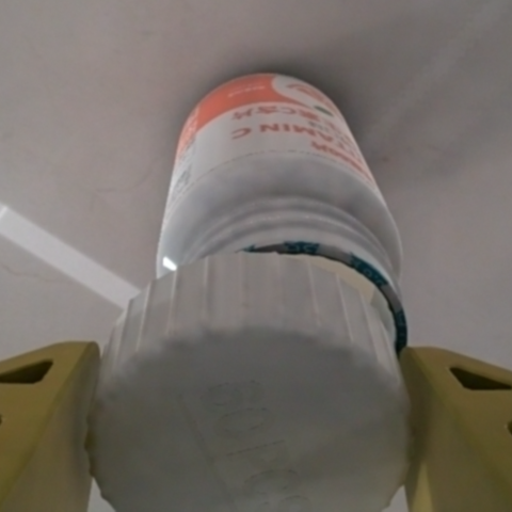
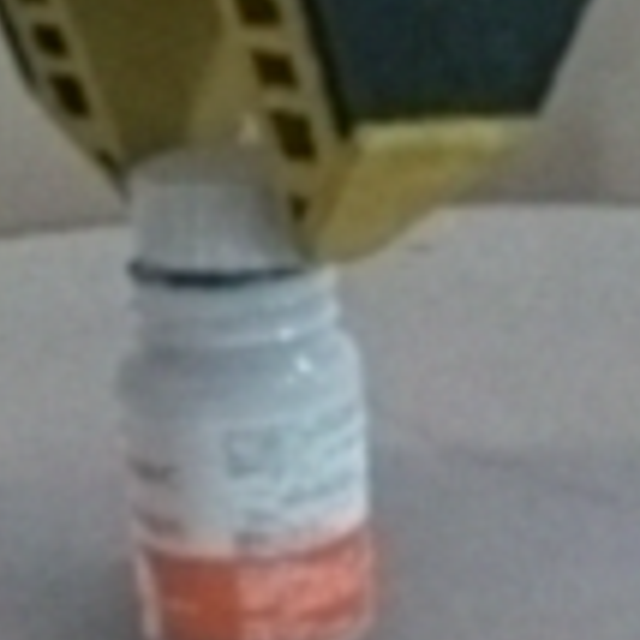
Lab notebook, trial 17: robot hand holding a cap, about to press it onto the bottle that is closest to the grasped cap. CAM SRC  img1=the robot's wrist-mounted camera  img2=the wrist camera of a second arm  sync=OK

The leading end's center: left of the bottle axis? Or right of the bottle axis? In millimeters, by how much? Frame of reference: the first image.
left, 6.4 mm
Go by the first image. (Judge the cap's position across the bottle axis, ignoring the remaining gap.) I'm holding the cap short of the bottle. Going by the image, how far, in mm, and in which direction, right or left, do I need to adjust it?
6.4 mm, right
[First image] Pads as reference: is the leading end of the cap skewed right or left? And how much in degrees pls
left, 1°
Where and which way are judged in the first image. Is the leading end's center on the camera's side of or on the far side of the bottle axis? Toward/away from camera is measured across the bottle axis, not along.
far side
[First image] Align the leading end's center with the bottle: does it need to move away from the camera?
no
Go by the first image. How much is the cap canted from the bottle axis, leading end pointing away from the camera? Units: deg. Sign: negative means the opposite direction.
-1
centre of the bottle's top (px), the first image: (290, 347)
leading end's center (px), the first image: (248, 373)
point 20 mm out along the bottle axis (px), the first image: (303, 453)
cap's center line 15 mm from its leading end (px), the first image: (250, 456)
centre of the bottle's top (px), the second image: (227, 257)
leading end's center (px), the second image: (257, 242)
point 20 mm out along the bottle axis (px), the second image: (219, 151)
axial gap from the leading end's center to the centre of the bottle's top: 3.3 mm
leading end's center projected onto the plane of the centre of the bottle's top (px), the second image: (258, 259)
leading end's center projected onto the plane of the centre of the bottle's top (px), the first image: (248, 358)
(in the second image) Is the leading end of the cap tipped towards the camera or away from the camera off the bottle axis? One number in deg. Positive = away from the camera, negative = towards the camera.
0
